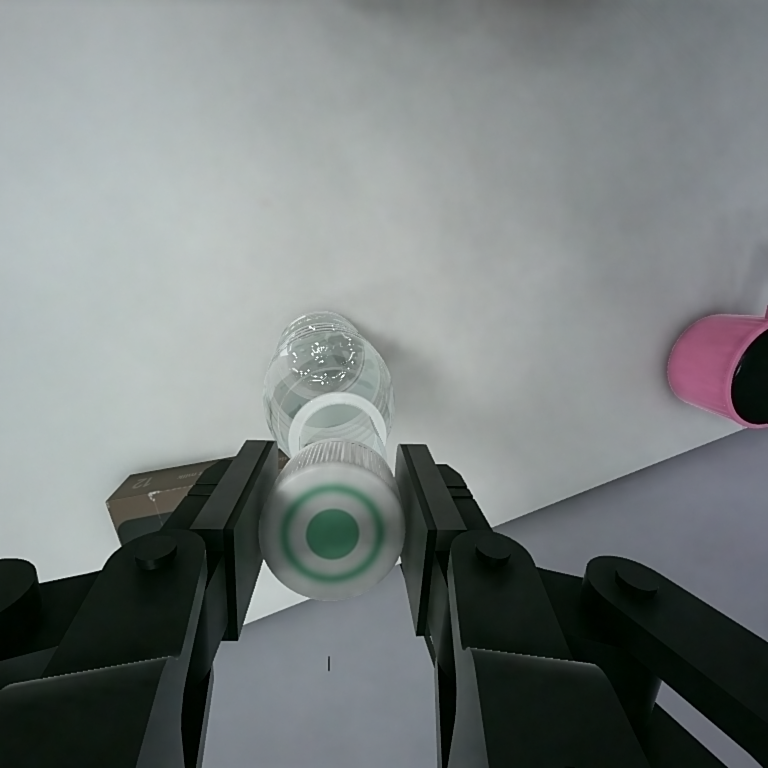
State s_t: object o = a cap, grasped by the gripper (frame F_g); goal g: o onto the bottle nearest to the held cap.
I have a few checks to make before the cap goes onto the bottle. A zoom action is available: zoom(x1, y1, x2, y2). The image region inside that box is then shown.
zoom(240, 400, 460, 620)
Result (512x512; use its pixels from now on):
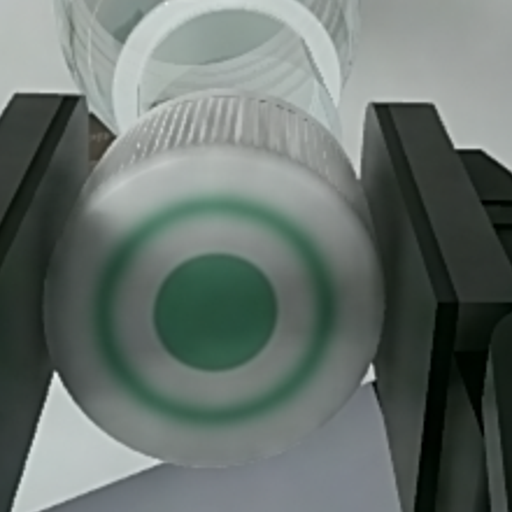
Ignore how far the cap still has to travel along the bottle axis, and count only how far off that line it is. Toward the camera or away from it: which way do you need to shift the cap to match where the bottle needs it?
Toward
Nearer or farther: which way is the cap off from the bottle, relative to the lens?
Farther
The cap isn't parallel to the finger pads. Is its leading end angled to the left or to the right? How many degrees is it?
Right, 1 degree
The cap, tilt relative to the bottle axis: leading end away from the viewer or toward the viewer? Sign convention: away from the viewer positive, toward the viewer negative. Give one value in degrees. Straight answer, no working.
+10
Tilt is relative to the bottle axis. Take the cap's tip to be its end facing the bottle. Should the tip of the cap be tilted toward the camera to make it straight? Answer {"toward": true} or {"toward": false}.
{"toward": true}
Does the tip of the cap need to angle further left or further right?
Further left
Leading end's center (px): (226, 223)
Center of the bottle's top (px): (242, 151)
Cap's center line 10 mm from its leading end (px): (221, 264)
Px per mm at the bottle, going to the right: 8.3
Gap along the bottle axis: 13.9 mm
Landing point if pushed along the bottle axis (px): (216, 163)
